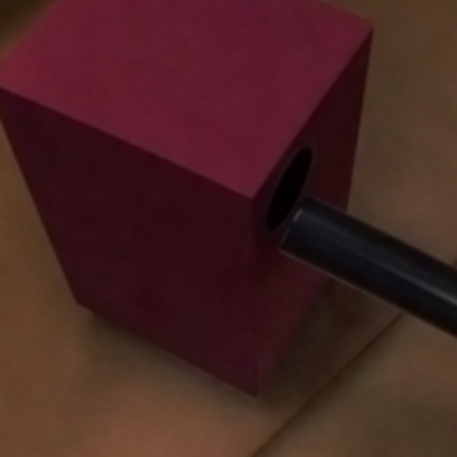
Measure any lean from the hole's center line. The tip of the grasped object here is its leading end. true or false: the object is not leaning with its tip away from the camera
true

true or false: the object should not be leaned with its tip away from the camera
false

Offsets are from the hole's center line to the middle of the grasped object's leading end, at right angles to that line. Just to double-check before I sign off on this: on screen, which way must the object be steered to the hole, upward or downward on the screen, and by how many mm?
Upward, 4.4 mm
